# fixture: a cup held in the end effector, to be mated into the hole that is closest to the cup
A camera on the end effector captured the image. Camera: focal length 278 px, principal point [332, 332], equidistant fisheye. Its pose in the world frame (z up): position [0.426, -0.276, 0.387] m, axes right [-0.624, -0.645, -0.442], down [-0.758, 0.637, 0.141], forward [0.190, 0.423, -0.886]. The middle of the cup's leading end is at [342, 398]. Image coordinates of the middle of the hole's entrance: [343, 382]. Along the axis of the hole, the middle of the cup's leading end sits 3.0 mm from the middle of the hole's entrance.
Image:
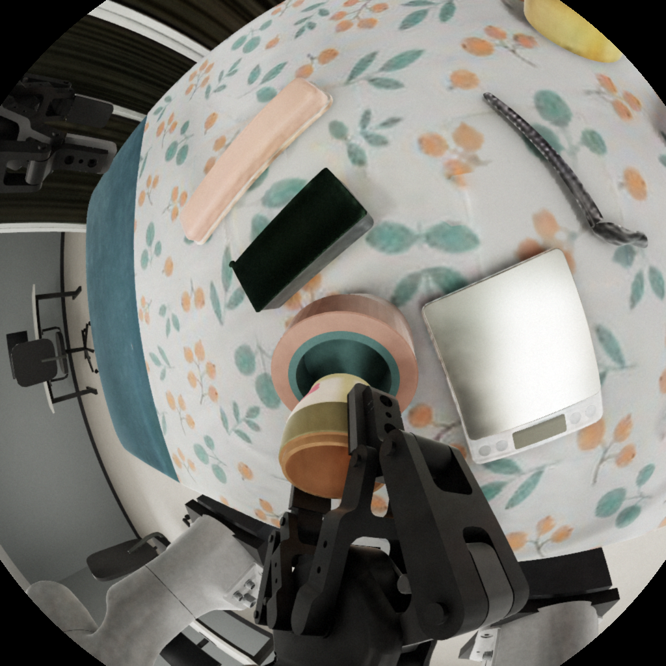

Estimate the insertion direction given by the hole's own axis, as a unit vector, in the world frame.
[0.43, 0.02, -0.90]

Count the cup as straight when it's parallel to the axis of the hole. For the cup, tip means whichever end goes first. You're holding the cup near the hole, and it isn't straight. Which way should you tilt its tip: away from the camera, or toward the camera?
away

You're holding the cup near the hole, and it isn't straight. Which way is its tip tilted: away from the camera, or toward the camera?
toward

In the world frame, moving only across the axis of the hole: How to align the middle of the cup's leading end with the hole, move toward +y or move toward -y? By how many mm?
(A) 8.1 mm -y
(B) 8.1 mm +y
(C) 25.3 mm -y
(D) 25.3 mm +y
A

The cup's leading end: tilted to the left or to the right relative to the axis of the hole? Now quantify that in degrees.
Left, 2°

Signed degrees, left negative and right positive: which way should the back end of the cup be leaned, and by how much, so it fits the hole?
-2°

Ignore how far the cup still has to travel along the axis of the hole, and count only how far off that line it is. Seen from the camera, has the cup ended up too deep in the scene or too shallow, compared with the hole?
Too deep

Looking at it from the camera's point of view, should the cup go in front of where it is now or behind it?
front

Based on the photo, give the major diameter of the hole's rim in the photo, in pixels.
96 px

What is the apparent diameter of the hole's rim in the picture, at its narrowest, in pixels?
77 px

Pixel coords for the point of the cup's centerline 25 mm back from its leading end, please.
[339, 428]

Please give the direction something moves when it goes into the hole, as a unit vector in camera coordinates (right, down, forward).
[0.12, -0.44, 0.89]

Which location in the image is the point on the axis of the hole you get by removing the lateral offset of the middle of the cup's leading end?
[342, 384]

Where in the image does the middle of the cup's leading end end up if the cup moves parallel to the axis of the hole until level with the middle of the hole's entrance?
[342, 395]
